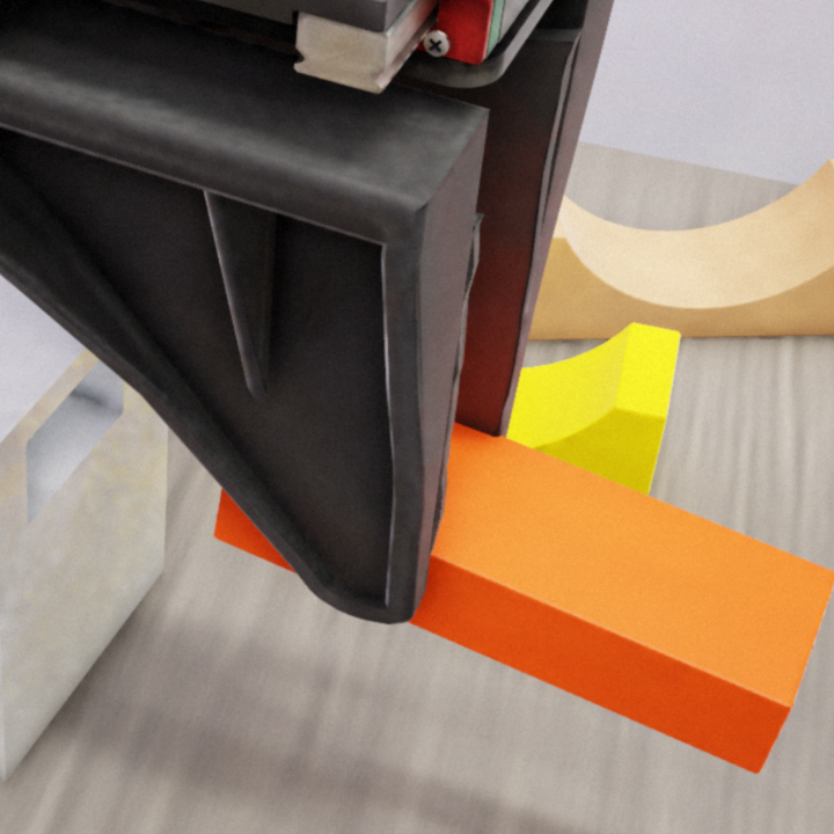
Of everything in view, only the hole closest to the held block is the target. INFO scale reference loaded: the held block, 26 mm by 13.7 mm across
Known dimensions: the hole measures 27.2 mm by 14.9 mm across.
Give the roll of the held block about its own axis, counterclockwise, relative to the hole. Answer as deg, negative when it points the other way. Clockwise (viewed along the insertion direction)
0.6
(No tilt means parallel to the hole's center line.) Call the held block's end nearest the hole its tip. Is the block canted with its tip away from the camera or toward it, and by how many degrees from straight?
Tip toward the camera, 4.5°
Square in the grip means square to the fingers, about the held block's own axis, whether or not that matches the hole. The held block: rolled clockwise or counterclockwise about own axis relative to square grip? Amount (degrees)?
counterclockwise, 1.2°
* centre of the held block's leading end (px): (258,444)
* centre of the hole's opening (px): (77,426)
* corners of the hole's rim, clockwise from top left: (124,331), (123,412), (28,525), (25,443)
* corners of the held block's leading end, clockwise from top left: (304,353), (290,424), (211,538), (223,466)
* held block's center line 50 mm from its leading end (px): (604,590)
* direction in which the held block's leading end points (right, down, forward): [-0.90, -0.37, 0.24]
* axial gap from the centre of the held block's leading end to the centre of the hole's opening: 25.4 mm
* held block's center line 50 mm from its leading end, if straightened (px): (610,569)
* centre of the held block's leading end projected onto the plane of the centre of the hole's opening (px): (94,386)
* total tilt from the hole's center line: 5.5°
